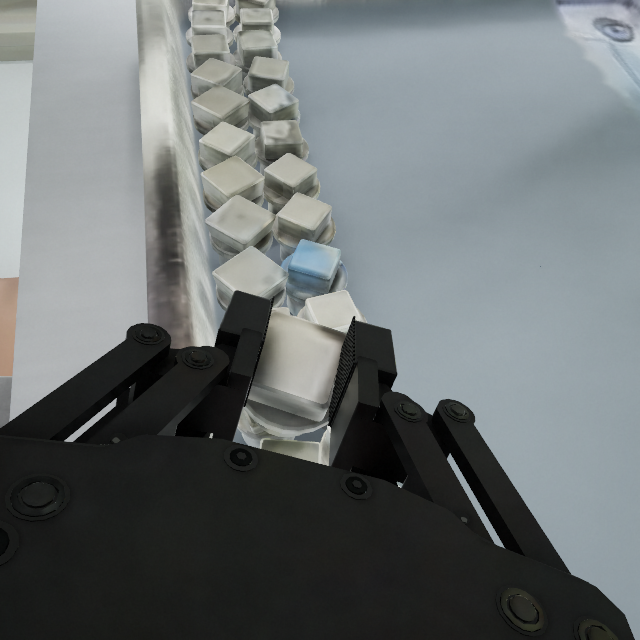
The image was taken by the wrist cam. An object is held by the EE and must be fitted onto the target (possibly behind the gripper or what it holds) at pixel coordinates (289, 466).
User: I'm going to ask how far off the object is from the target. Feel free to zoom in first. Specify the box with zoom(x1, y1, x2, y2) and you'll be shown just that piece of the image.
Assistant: zoom(160, 230, 430, 500)
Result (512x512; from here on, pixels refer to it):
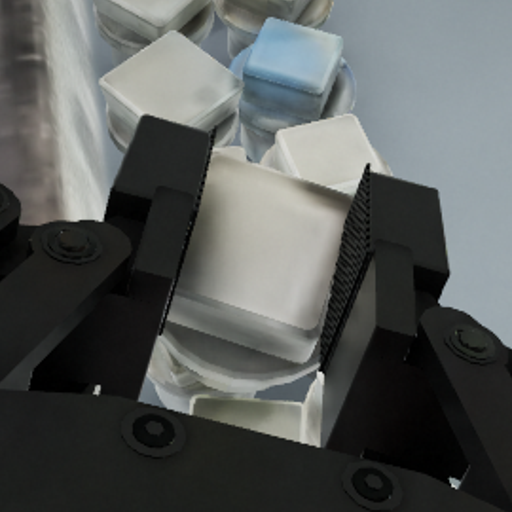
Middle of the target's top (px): (245, 449)
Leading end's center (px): (237, 325)
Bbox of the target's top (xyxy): [179, 390, 307, 511]
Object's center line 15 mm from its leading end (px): (249, 283)
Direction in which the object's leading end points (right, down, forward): [-0.15, 0.47, 0.87]
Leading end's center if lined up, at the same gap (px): (254, 357)
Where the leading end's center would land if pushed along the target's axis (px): (230, 420)
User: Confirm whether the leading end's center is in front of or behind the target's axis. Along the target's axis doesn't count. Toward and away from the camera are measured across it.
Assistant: Behind
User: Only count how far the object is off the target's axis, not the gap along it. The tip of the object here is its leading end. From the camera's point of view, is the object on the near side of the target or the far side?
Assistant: The far side.
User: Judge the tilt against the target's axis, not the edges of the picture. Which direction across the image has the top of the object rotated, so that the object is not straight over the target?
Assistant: Right
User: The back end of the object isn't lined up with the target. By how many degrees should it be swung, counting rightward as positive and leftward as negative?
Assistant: -4°
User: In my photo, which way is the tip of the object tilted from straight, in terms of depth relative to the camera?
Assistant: Away from the camera
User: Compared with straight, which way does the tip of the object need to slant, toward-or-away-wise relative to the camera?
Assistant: Toward the camera
